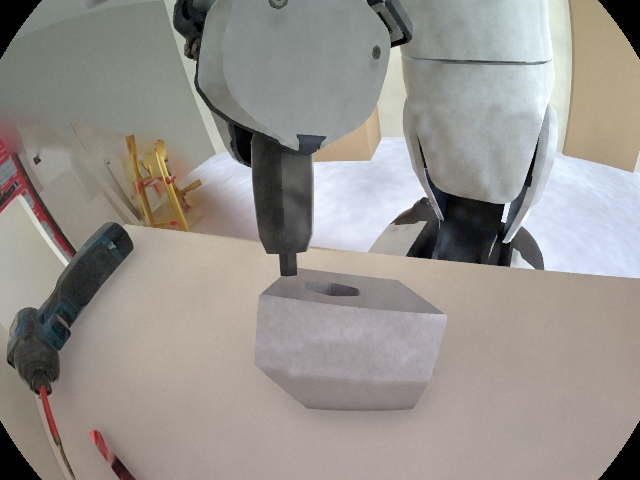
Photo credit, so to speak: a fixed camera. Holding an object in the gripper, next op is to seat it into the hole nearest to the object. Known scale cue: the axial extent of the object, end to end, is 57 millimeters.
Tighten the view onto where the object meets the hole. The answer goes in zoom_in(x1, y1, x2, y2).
zoom_in(190, 110, 410, 330)
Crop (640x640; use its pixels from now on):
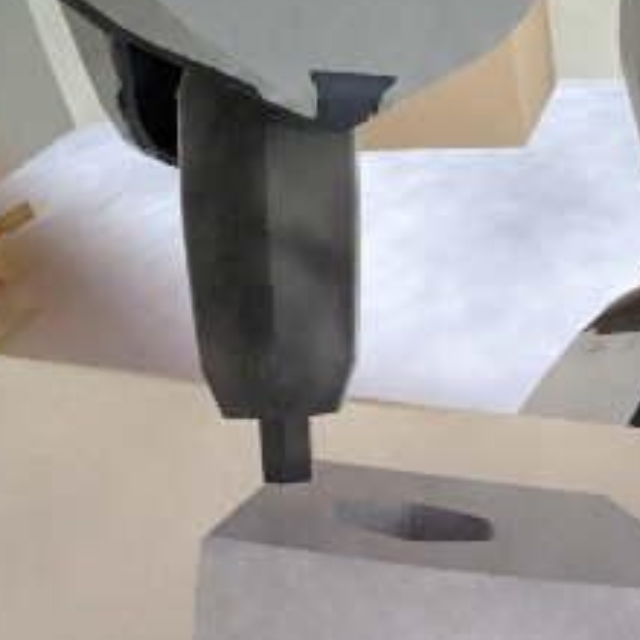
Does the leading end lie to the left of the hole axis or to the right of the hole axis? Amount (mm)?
left, 13.6 mm
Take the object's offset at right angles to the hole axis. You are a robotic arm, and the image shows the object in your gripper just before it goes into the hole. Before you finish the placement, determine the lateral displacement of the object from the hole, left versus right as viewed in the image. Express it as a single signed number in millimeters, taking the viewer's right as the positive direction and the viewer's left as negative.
-13.6 mm
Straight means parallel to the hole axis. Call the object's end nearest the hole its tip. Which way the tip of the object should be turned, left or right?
It should be turned to the left.
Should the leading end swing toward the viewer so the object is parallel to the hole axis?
yes
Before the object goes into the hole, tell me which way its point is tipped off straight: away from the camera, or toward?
Away
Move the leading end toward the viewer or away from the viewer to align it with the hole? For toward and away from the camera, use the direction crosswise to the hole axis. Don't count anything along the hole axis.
away
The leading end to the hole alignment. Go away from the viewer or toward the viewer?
away
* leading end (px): (289, 478)
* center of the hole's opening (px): (412, 519)
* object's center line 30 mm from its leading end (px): (273, 187)
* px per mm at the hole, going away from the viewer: 2.1
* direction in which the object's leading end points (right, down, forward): [0.05, 1.00, 0.07]
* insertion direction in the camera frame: [-0.13, 0.99, 0.03]
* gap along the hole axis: 3.5 mm
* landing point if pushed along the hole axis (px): (285, 511)
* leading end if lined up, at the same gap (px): (417, 488)
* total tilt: 10°
